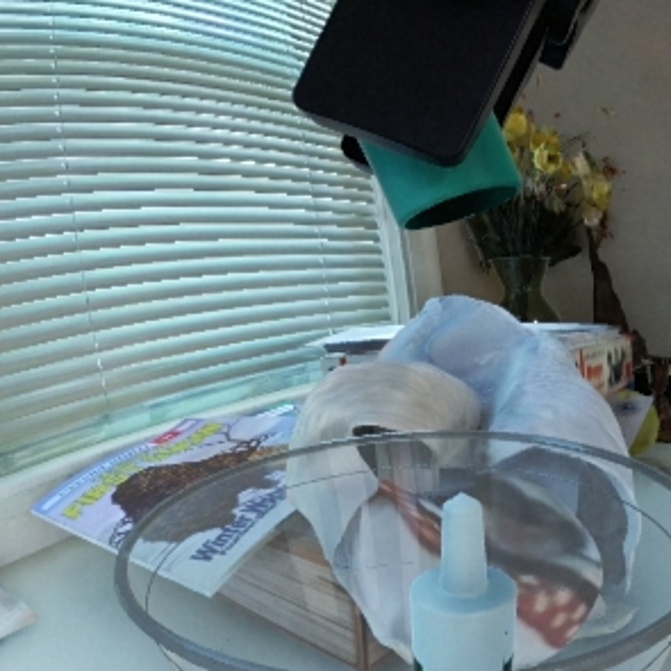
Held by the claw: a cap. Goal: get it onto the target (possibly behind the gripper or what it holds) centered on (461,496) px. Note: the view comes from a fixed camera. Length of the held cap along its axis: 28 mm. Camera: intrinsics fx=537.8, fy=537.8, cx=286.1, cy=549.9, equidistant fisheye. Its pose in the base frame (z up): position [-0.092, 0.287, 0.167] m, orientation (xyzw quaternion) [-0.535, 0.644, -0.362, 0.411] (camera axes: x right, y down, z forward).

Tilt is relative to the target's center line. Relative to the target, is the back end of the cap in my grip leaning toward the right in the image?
No
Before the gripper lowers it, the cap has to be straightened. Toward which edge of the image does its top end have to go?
Right
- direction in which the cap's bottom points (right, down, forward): [0.32, 0.91, 0.25]
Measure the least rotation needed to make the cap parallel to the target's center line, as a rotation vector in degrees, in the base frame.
[10, -9, 0]
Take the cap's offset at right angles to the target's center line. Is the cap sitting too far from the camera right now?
No
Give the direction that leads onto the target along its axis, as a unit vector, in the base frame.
[0.00, 0.00, -1.00]
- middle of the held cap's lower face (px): [461, 210]
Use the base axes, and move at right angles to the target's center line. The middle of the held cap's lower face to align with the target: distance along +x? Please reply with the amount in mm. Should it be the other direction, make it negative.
3.2
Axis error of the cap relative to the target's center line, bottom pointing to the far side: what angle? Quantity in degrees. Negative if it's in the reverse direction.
-4
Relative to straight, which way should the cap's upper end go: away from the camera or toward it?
Its upper end should go toward the camera.
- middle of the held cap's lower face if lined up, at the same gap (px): [437, 214]
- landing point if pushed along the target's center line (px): [484, 500]
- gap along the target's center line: 41.9 mm
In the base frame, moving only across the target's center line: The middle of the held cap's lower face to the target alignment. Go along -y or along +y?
+y
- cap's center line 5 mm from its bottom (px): [448, 178]
